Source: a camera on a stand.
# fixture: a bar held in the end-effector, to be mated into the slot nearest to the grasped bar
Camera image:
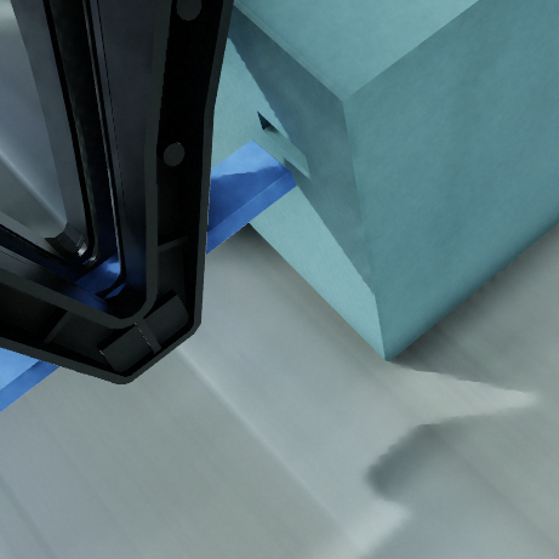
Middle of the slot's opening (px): [283, 142]
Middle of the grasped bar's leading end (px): [274, 162]
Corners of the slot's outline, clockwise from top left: [256, 110], [305, 156], [310, 174], [262, 129]
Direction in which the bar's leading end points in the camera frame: [0.75, -0.63, 0.19]
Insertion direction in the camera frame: [0.76, -0.63, 0.17]
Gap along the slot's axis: 2.0 mm
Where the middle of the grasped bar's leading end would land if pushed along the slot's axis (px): [286, 153]
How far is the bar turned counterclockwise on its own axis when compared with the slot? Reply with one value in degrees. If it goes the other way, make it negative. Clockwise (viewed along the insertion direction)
11
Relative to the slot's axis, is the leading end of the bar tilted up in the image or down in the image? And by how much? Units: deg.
0°
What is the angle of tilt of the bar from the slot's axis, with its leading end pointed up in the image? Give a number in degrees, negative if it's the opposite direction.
0
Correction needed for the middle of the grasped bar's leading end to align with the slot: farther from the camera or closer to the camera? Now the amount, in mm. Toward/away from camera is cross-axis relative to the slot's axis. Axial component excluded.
1.9 mm closer
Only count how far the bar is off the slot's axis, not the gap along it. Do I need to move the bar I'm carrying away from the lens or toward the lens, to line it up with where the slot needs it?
I need to move it toward the lens.
